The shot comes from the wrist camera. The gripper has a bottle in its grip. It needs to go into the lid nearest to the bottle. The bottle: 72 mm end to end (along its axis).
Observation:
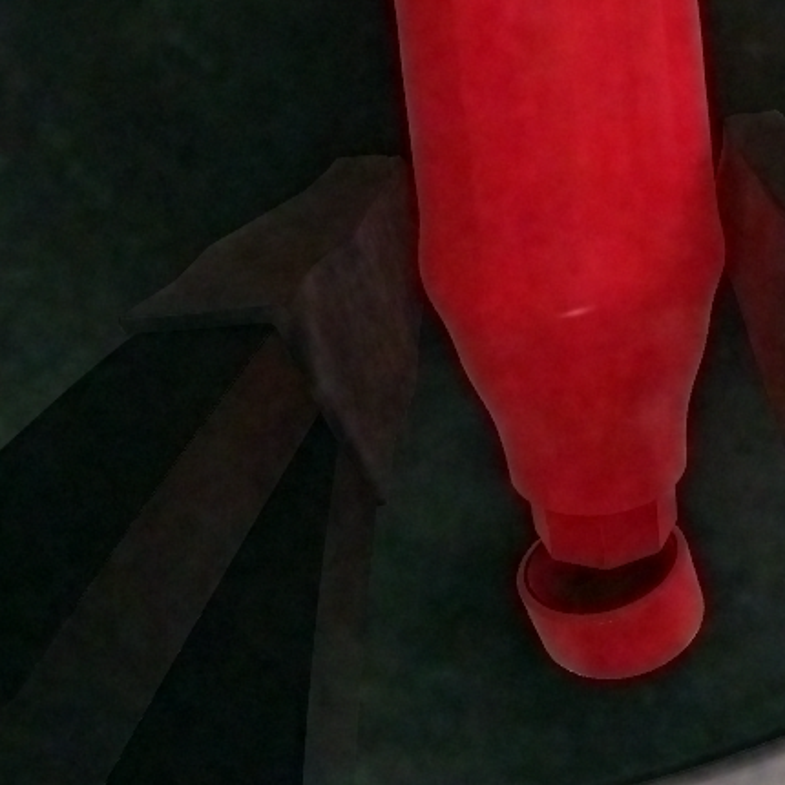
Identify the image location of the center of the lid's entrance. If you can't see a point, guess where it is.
[599, 559]
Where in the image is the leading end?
[606, 525]
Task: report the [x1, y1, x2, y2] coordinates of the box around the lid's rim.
[528, 513, 673, 611]
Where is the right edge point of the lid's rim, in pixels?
[670, 535]
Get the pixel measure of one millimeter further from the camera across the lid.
5.3
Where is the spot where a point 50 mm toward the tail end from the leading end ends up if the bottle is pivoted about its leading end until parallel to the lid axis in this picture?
[472, 99]
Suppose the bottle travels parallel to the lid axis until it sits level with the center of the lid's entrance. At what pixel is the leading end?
[617, 556]
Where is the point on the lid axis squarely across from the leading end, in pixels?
[588, 528]
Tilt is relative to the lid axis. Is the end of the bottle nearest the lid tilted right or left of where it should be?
left
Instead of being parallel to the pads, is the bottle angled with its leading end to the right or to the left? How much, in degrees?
Left, 1°
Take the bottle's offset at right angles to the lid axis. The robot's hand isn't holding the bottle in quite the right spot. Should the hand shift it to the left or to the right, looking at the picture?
It should shift it to the left.
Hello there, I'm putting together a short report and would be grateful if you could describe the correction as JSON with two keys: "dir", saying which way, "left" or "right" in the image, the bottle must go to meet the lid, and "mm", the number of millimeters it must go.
{"dir": "left", "mm": 2}
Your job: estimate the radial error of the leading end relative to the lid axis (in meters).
0.002 m
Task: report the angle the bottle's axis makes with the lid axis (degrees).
9°
